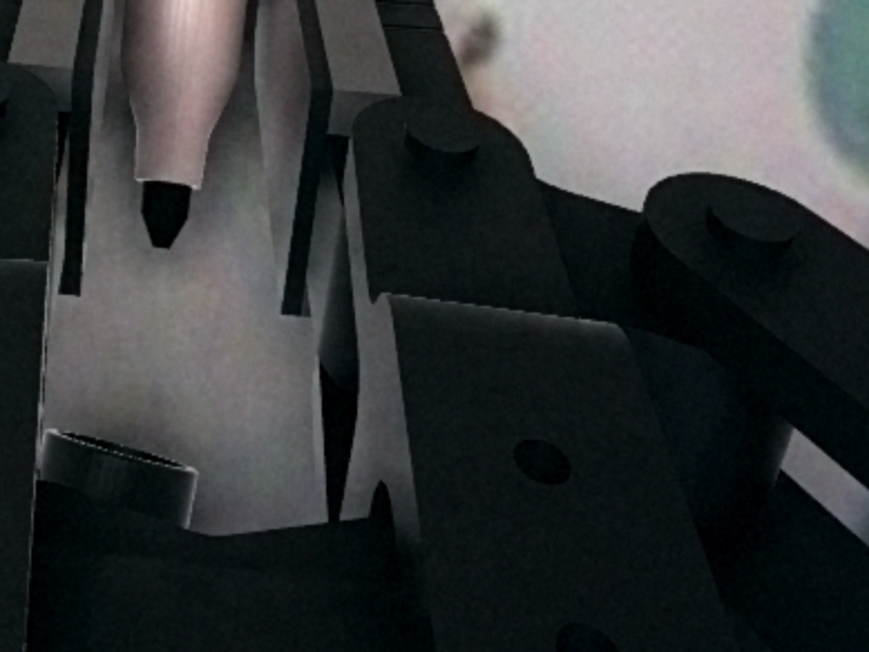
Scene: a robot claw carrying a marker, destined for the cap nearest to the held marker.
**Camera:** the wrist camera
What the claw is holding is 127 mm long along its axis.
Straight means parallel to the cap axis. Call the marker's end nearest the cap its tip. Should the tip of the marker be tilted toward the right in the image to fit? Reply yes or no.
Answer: no
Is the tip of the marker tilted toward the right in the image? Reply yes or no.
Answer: yes
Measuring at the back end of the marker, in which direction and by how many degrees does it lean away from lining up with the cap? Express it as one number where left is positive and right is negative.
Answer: +6°
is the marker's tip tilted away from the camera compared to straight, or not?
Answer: yes
